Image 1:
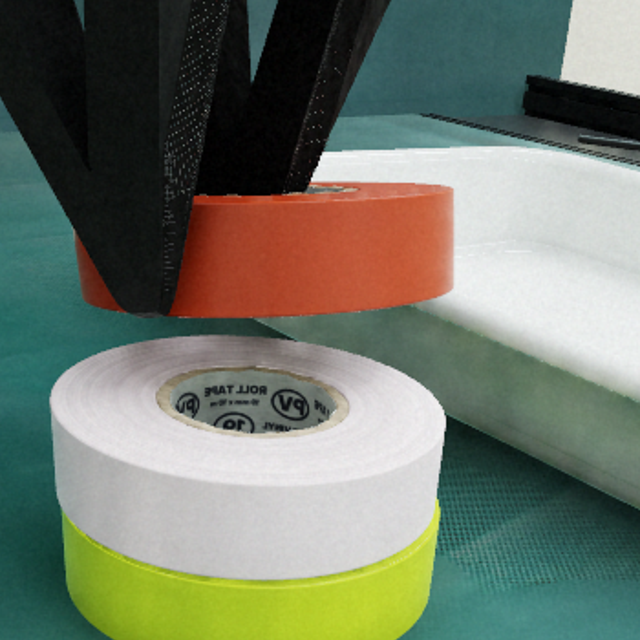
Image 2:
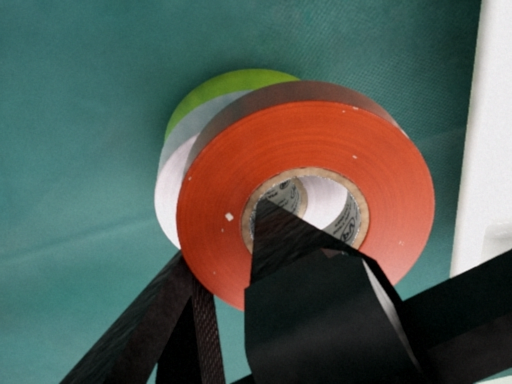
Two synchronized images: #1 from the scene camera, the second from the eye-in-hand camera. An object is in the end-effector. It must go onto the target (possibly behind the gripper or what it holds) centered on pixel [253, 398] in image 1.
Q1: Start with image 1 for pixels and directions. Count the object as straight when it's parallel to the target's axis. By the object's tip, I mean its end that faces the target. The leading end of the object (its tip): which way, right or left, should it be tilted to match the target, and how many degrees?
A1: Left, 6°

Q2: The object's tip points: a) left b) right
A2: b

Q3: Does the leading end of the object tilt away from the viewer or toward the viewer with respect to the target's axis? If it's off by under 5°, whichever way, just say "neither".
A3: Toward

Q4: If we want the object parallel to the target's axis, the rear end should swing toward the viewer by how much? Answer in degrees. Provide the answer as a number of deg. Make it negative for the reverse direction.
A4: 9

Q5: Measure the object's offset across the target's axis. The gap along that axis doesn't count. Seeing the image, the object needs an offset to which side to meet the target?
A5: The left

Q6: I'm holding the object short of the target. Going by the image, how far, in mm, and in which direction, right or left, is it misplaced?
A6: 2.8 mm, right

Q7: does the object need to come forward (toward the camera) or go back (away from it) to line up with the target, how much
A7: forward, 21.4 mm

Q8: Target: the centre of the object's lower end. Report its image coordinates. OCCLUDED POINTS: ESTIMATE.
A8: x=271, y=289

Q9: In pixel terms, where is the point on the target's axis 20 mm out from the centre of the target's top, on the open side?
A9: x=257, y=296

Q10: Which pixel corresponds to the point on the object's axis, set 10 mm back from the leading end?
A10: x=268, y=238

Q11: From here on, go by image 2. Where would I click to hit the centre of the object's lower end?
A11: x=297, y=193

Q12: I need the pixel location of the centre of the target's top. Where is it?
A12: x=257, y=205

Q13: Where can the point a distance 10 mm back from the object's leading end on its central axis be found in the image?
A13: x=301, y=209

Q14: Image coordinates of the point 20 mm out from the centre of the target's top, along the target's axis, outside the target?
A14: x=261, y=244

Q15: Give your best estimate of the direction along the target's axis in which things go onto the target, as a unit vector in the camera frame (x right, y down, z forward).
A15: [-0.07, -0.63, 0.77]

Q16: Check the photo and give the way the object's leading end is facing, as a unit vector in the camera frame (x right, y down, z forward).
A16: [-0.03, -0.48, 0.87]

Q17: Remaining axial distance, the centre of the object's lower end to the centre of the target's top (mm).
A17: 15.5 mm

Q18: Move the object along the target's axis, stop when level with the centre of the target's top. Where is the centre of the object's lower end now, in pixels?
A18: x=292, y=165

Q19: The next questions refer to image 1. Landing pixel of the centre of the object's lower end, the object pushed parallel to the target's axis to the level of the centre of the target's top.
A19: x=268, y=362

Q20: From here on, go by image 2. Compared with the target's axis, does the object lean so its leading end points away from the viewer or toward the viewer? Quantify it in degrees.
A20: 11° away

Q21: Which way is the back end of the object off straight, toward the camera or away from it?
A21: Toward the camera, by 11°.
